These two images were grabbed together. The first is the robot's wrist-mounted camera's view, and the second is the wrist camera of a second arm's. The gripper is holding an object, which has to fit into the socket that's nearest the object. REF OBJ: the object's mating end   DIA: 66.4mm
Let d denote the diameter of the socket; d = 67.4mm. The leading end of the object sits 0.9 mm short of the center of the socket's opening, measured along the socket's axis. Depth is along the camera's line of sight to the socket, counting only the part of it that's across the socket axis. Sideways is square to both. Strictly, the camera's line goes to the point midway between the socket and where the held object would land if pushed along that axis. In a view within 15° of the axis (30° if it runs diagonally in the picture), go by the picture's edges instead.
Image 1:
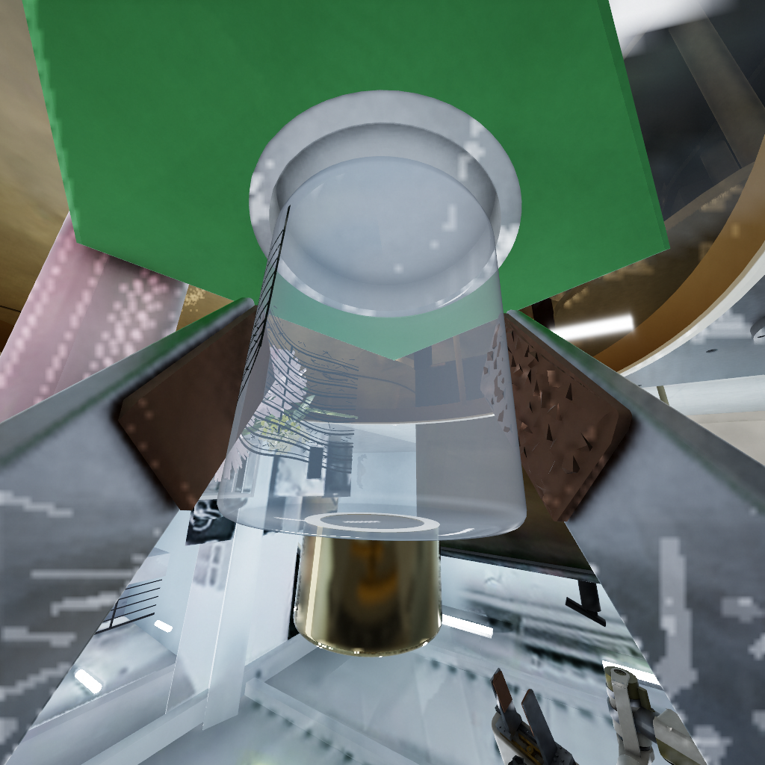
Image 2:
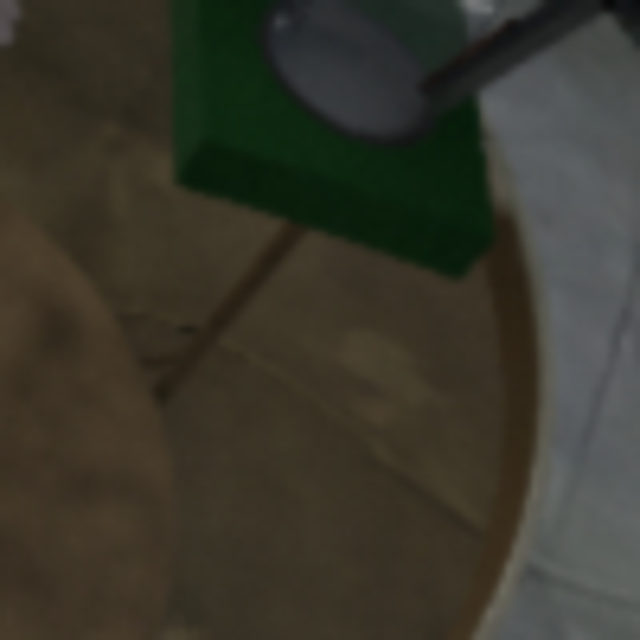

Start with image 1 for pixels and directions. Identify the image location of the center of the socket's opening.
(384, 250)

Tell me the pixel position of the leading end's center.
(383, 261)

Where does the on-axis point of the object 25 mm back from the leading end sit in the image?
(380, 330)

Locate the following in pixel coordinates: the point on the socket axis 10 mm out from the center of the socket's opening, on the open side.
(383, 277)

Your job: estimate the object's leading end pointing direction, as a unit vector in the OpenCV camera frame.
[0.04, -0.94, 0.33]

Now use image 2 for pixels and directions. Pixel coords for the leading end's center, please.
(345, 70)

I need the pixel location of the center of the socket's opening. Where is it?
(350, 69)

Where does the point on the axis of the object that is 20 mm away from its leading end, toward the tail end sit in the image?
(365, 39)

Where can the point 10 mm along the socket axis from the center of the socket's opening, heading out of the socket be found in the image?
(360, 54)

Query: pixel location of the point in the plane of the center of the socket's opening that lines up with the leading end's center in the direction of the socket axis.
(344, 71)

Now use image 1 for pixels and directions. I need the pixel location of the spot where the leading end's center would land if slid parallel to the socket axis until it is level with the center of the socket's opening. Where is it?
(384, 259)

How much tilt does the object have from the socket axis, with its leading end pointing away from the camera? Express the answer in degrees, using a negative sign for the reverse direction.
1

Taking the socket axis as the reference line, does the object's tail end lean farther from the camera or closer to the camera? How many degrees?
1° closer

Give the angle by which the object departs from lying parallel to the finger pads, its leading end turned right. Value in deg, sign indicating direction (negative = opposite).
0

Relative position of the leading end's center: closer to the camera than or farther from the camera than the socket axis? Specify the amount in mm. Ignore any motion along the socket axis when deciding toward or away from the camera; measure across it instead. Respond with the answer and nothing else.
3.8 mm farther
